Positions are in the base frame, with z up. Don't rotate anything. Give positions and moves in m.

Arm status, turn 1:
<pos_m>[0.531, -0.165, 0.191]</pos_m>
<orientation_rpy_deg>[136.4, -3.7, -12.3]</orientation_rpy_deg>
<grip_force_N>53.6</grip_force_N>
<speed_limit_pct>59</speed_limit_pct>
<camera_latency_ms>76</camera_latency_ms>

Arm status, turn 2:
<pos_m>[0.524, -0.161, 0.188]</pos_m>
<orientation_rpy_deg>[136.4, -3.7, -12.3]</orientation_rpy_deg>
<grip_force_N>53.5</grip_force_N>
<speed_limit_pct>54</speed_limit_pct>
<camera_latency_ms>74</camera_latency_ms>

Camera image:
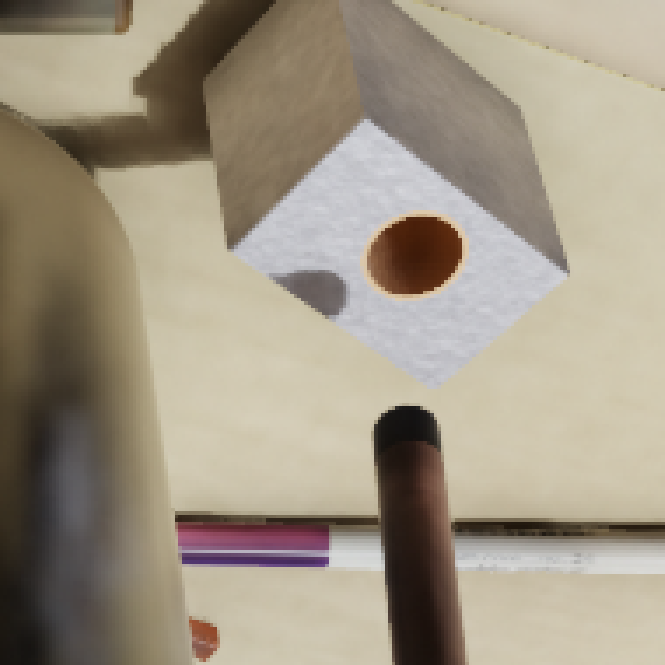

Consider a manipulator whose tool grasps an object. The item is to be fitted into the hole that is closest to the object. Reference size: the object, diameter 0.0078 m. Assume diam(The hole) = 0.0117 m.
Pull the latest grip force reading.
53.5 N
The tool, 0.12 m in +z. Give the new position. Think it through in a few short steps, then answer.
Now at [0.524, -0.161, 0.188]
Move by [0.000, 0.000, 0.120]
x: 0.524 + 0.000 = 0.524
y: -0.161 + 0.000 = -0.161
z: 0.188 + 0.120 = 0.308
So: [0.524, -0.161, 0.308]
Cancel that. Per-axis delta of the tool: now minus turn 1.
[-0.007, 0.004, -0.003]
